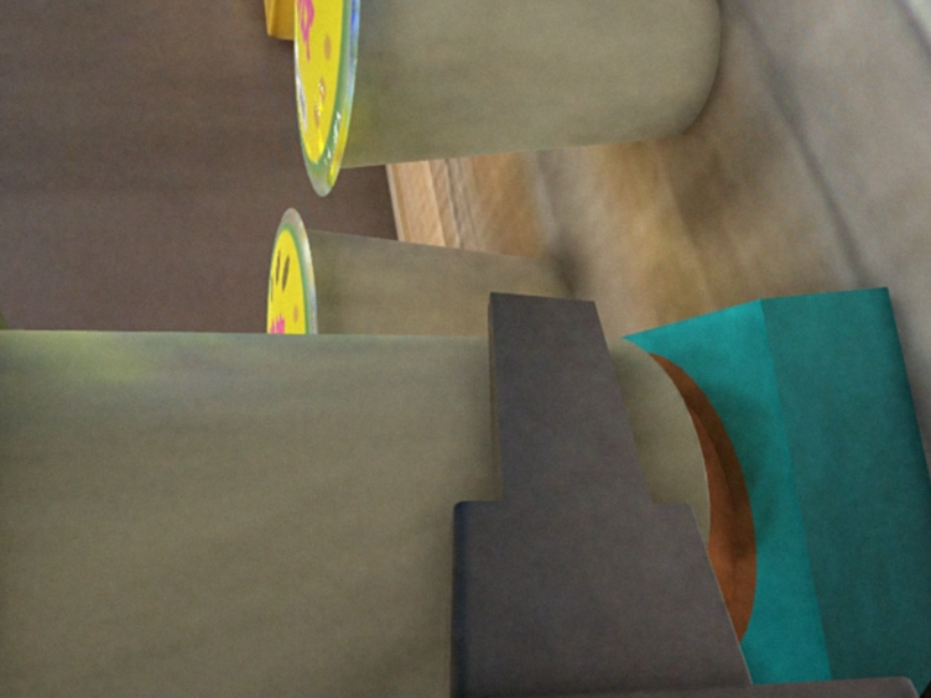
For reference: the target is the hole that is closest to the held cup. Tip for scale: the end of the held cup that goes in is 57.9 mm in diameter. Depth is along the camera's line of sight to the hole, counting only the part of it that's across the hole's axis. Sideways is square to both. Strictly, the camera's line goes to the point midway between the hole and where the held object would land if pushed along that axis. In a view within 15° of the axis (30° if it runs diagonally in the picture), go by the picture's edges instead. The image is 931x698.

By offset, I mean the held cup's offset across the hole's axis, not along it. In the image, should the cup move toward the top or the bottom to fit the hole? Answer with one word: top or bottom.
bottom
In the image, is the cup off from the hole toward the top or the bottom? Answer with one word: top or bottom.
top
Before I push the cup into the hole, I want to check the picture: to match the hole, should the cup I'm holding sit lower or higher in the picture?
lower
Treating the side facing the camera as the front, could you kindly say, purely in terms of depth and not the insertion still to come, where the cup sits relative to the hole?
In front of it
